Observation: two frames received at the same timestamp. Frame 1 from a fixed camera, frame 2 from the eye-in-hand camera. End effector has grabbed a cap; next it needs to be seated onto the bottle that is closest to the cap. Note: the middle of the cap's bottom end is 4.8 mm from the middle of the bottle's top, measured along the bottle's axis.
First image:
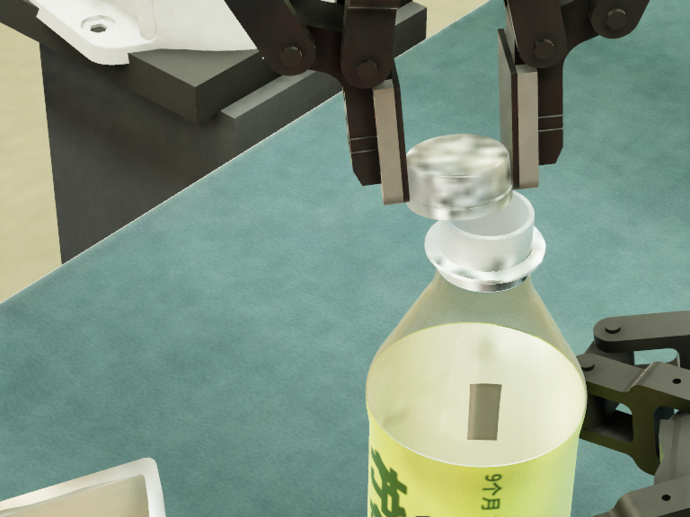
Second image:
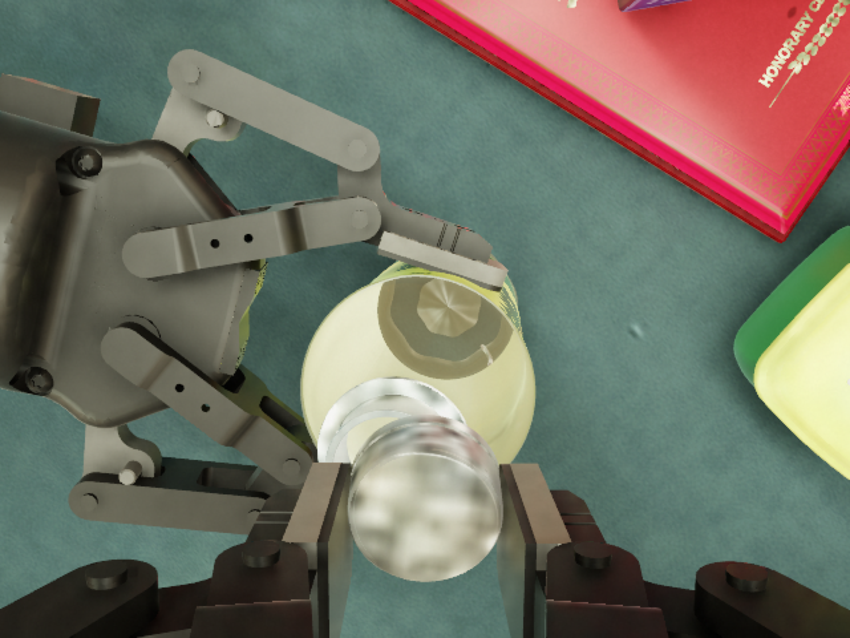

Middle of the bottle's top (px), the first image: (487, 210)
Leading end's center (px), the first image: (459, 197)
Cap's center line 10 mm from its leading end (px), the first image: (456, 162)
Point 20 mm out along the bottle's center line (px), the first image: (490, 147)
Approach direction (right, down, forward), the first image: [0.00, 0.80, 0.60]
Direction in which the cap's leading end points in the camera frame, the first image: [0.08, 0.88, 0.46]
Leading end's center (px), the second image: (425, 482)
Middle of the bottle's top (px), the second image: (388, 472)
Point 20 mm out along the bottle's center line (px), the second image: (374, 513)
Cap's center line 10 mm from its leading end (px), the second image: (425, 511)
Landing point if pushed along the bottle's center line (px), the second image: (427, 473)
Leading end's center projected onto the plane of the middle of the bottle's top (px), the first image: (458, 212)
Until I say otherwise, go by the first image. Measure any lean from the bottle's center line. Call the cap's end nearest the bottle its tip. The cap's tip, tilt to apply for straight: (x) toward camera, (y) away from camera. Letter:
y
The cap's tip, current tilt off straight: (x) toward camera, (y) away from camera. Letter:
x
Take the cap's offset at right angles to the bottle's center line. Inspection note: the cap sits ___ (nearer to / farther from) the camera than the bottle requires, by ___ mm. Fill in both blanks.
Nearer to, 1.3 mm
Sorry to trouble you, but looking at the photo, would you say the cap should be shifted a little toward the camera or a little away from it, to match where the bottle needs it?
away
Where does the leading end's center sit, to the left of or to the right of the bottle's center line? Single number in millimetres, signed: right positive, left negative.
-7.4
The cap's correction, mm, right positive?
7.4 mm
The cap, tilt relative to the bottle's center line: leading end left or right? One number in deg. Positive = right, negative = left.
5
